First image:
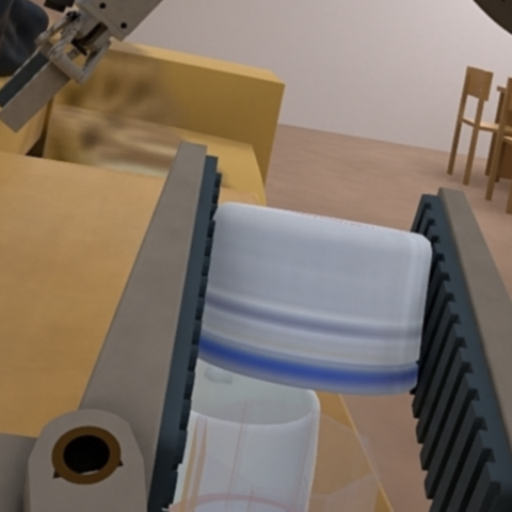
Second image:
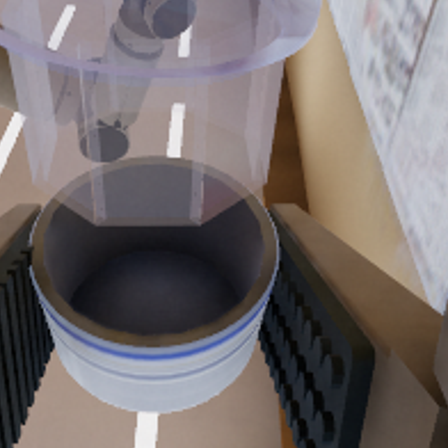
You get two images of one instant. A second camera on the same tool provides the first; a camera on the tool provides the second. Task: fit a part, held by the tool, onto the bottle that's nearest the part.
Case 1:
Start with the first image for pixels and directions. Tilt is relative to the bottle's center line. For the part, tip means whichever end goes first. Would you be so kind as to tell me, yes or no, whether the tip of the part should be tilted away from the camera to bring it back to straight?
Yes
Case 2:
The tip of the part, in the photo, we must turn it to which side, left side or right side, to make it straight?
left
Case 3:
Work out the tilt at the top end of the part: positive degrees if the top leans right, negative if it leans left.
-2°
